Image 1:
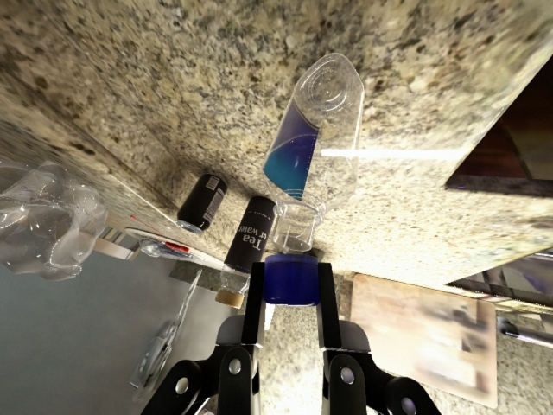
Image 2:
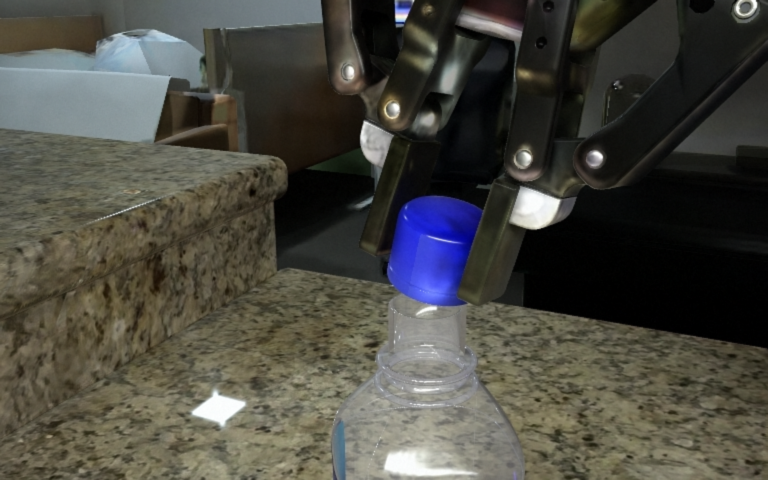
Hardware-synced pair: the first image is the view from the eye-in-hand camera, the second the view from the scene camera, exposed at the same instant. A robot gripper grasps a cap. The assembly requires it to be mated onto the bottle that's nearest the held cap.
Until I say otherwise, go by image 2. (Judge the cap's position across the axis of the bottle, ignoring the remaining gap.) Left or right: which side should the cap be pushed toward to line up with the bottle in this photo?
left
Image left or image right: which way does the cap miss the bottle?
Image right
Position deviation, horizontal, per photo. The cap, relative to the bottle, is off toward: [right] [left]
Right
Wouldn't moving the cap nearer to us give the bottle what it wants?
No
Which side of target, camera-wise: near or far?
Near.
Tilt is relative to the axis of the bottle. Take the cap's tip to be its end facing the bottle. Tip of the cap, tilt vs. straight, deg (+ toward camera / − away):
-10°
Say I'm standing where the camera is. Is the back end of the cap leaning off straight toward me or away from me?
Toward
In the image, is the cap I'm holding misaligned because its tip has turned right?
No
